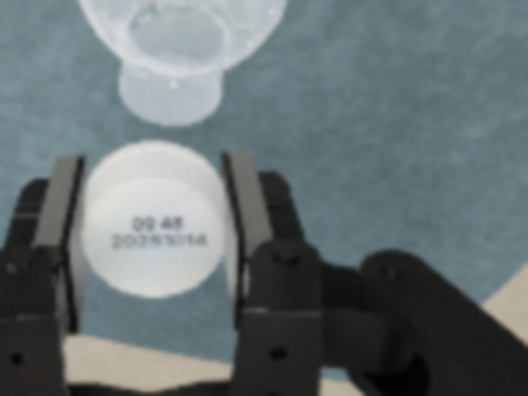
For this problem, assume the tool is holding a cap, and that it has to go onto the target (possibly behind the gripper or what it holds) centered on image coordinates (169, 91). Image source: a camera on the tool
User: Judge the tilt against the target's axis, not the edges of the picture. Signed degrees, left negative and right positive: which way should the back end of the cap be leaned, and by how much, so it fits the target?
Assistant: -3.5°
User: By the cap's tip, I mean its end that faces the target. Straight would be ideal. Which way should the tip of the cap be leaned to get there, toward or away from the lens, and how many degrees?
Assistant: Toward the lens, 22.6°
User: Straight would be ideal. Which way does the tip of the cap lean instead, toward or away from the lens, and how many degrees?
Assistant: Away from the lens, 22.6°
